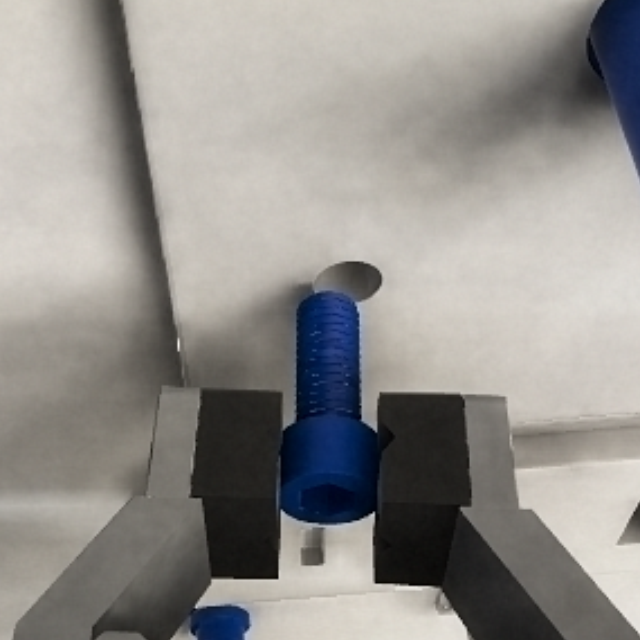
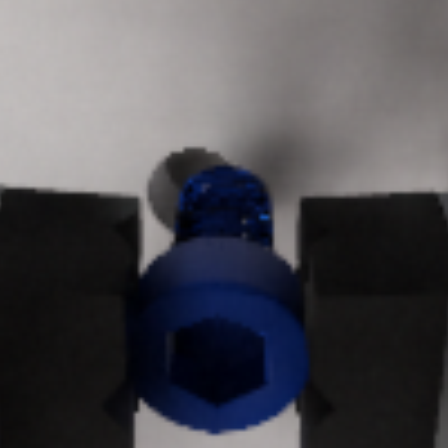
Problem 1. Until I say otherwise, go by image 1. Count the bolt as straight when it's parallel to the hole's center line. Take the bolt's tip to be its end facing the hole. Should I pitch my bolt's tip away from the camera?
No.
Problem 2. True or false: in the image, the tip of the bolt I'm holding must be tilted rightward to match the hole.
False
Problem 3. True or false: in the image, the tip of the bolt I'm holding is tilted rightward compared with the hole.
True
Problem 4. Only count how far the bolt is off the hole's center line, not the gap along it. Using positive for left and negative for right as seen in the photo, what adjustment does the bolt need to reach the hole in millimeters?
-3.0 mm
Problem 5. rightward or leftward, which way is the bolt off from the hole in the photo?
leftward
